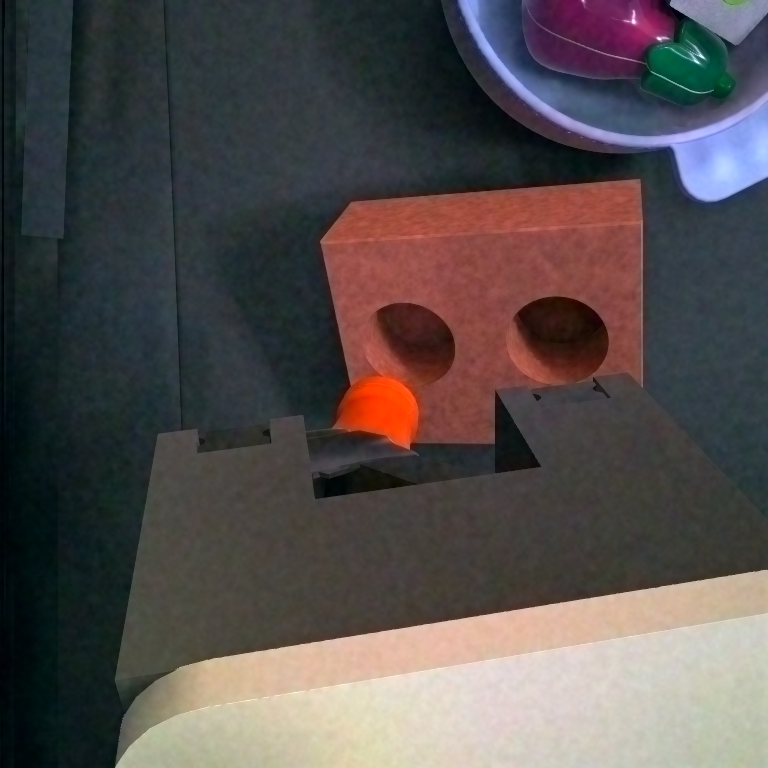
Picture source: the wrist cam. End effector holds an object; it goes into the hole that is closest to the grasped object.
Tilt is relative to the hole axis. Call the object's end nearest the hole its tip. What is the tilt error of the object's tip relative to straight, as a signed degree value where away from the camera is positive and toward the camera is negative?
+6°
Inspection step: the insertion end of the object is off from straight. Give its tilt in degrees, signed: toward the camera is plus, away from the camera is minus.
-6°
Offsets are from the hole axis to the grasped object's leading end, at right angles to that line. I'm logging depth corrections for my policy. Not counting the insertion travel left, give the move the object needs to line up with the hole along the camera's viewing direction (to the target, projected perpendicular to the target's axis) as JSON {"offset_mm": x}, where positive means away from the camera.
{"offset_mm": 1.8}
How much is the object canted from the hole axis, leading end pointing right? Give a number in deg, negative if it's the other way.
-3
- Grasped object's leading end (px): (380, 409)
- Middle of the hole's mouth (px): (408, 345)
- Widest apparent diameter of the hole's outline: 95 px
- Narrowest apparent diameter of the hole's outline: 81 px
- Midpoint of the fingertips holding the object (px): (328, 504)
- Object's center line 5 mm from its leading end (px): (377, 419)
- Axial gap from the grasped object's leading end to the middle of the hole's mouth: 36.7 mm
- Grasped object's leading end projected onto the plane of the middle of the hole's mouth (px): (410, 341)
